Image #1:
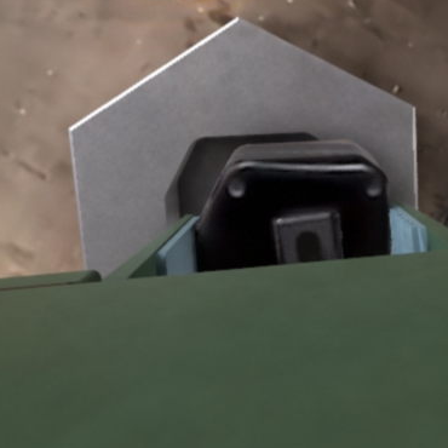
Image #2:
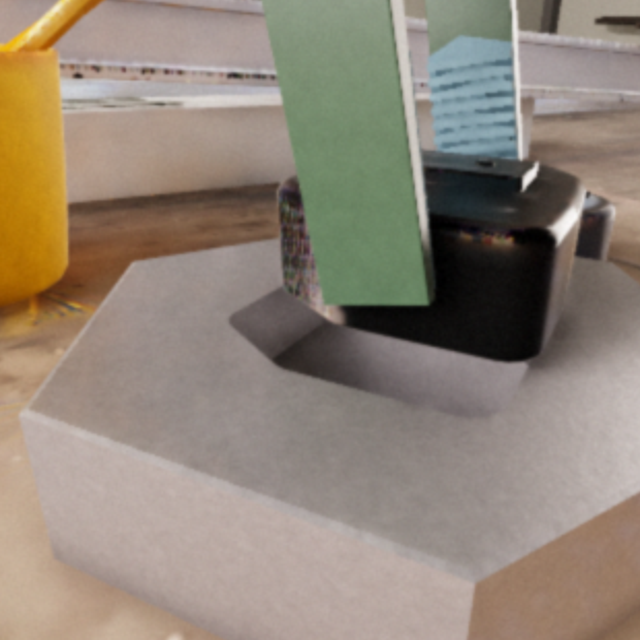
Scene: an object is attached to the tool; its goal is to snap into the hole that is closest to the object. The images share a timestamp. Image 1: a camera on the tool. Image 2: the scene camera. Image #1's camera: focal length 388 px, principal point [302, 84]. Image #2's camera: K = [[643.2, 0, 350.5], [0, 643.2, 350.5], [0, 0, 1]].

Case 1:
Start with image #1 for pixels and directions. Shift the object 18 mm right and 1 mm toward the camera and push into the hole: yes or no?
No. That move goes the wrong way. Shift the object 18 mm left and 1 mm toward the camera. Then slide it straight in.
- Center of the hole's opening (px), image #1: [251, 214]
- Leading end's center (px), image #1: [293, 219]
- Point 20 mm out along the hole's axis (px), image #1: [247, 235]
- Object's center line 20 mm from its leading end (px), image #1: [294, 241]
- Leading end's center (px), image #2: [431, 287]
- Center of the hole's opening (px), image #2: [395, 316]
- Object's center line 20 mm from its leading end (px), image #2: [437, 213]
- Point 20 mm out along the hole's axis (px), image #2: [399, 237]
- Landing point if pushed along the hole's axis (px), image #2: [431, 294]
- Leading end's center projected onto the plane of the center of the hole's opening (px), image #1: [293, 217]
